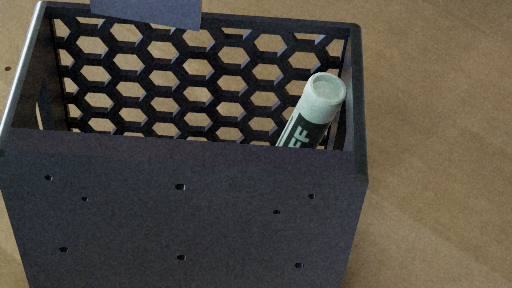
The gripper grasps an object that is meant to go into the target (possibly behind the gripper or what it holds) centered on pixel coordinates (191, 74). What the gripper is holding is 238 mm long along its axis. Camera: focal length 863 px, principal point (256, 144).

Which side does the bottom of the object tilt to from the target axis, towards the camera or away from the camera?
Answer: Away
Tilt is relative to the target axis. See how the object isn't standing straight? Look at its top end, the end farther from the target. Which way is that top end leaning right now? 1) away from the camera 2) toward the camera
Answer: 2
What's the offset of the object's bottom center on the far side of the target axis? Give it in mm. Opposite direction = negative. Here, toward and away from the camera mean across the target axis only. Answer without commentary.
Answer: 12.6
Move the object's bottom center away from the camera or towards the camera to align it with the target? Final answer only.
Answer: Towards
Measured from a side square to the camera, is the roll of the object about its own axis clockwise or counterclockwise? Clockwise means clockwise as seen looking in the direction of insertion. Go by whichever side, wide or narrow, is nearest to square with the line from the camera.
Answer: Clockwise
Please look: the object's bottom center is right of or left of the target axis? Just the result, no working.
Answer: Left
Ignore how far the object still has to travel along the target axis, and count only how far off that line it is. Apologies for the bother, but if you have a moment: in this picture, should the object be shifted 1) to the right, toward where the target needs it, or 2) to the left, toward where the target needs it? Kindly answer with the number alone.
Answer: 1
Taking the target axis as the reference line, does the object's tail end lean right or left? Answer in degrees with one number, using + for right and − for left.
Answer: 0
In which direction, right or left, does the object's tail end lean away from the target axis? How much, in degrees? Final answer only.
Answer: 0 degrees
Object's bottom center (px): (146, 14)
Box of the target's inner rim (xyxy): [10, 5, 354, 151]
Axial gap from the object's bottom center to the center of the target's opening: 20.0 mm
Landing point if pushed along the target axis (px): (148, 52)
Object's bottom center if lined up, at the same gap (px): (191, 37)
